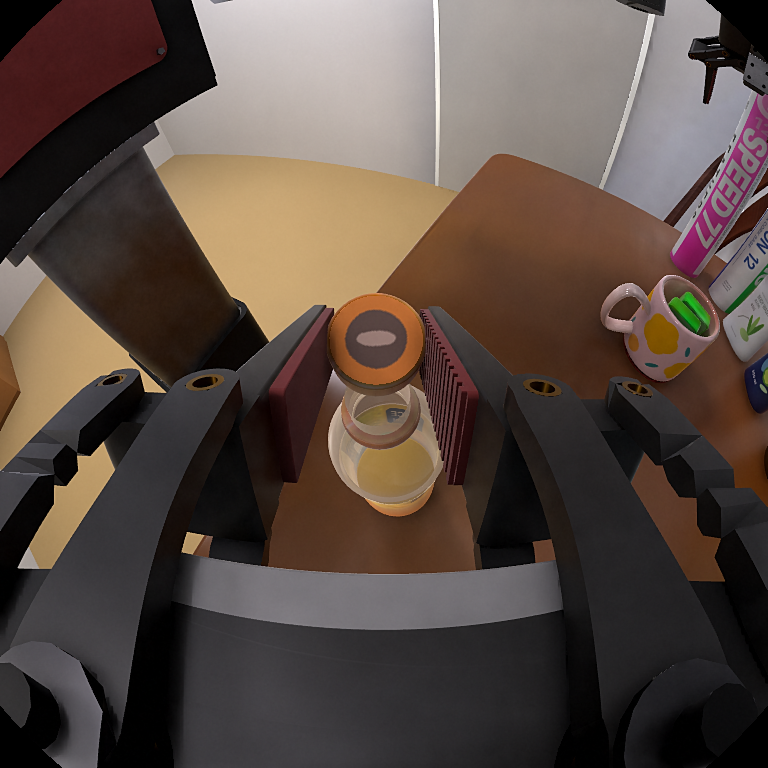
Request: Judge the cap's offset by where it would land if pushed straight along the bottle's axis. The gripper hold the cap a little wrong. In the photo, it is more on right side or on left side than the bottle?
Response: Right side

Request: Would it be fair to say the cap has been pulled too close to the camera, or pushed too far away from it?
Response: pushed

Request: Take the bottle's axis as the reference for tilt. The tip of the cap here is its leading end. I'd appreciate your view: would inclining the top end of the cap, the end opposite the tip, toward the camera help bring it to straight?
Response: No
